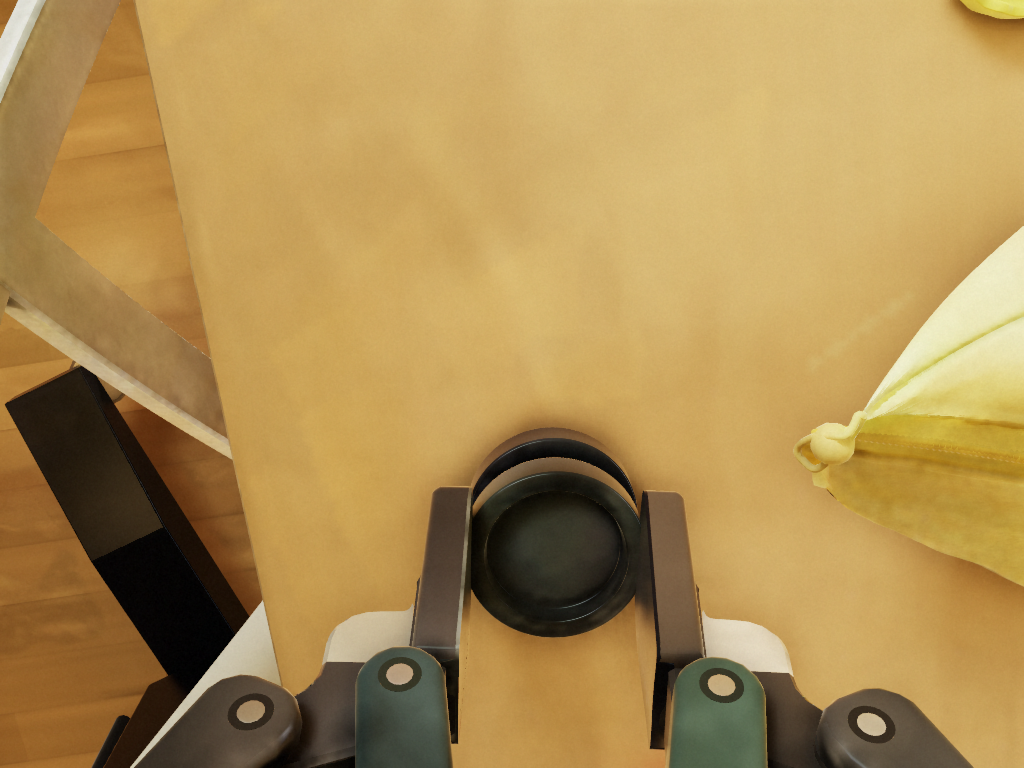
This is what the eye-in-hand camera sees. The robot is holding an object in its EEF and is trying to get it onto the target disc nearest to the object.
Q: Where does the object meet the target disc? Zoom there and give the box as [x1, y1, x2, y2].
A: [370, 300, 720, 650]
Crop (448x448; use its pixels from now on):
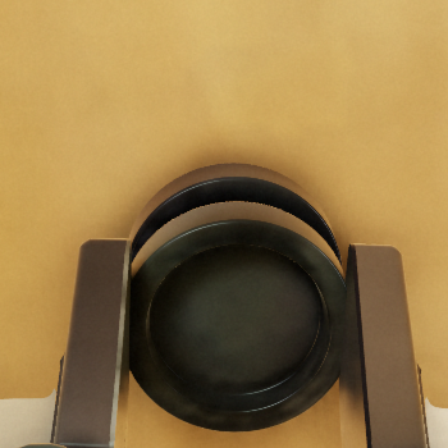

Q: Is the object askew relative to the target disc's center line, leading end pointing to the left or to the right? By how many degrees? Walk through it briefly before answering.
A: Leading end at (234, 305)
10 mm back along its center line: (238, 339)
If it were straight, that would be at (239, 336)
The difference has a component of 1.4 px to the left
At about 7.59 px/mm, that's 1.4 / 7.59 = 0.2 mm
Its rear end leans asin(0.2 / 10) = 1° that way, so its leading end points to the right
Answer: 1 deg right

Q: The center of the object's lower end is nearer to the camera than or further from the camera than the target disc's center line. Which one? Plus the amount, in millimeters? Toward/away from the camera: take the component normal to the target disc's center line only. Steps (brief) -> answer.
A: Leading end at (234, 305), target disc at (234, 282)
Gap along the axis ≈ 6.4 mm
Pushed straight on, it lands at (232, 287)
Its miss has a component of 4.9 px further from the camera
Scale that way ≈ 6.48 px/mm
Offset = 4.9 / 6.48 = 0.8 mm
Answer: 0.8 mm further

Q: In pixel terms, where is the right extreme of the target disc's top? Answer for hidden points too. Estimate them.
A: (343, 265)

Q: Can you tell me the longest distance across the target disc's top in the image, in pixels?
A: 219

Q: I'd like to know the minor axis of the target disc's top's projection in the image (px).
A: 202

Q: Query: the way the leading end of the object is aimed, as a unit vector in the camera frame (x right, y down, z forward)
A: [-0.01, -0.30, 0.95]
